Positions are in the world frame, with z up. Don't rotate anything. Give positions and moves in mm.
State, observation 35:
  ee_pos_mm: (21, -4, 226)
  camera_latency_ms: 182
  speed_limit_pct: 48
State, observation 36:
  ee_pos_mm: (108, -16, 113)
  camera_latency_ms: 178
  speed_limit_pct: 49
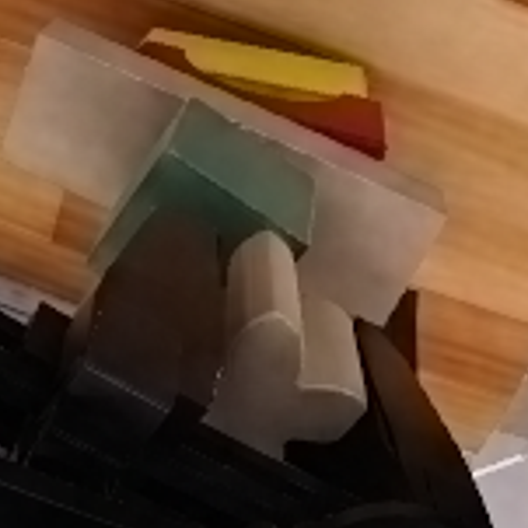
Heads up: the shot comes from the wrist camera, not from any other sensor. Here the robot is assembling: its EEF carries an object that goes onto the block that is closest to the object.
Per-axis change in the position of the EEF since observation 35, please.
(87, -12, -113)

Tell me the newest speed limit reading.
49%

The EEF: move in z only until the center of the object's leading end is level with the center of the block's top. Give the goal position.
(108, -16, 104)

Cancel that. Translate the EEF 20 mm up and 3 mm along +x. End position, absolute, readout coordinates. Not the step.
(111, -16, 133)
